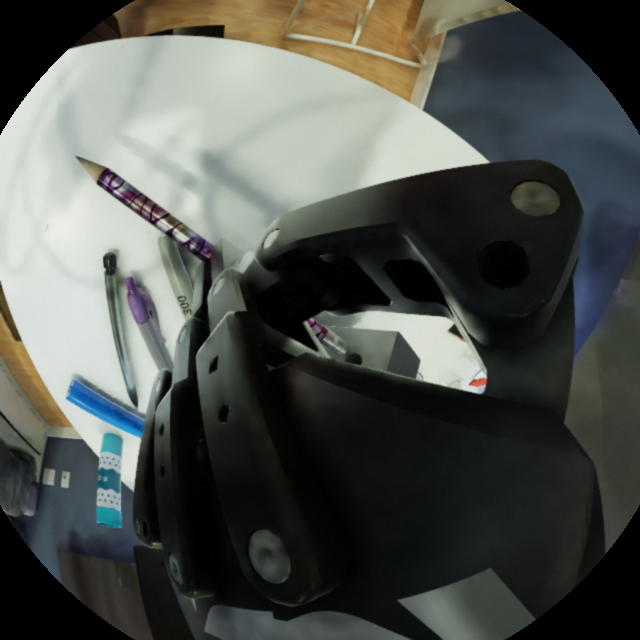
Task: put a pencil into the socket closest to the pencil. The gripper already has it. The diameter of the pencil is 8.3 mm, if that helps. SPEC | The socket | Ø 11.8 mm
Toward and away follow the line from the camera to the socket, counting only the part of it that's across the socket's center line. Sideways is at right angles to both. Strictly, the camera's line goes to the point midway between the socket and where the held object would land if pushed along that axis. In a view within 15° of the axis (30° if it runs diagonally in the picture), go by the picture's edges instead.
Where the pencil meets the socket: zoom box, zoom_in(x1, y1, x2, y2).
zoom_in(290, 290, 390, 390)
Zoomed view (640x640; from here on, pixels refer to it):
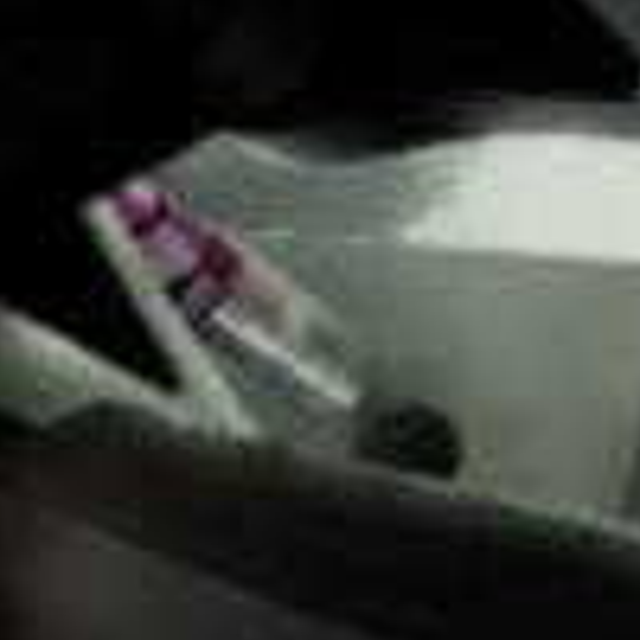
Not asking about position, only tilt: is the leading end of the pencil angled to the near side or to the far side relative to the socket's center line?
Near side
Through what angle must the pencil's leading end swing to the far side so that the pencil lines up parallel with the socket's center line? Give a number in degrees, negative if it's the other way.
7
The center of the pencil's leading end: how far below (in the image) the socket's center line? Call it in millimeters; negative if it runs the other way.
-3
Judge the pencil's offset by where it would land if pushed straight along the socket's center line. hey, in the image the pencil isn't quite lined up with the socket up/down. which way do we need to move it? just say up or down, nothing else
down
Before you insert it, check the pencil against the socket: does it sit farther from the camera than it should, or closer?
Farther
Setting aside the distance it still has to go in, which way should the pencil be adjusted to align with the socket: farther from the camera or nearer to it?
Nearer
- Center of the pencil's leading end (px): (343, 378)
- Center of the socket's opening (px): (400, 466)
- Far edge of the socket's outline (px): (358, 434)
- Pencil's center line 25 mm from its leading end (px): (152, 245)
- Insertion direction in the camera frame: [0.58, 0.48, 0.65]
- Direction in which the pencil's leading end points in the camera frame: [0.66, 0.49, 0.56]
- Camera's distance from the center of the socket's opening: 14.3 cm
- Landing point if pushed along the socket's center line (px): (362, 393)
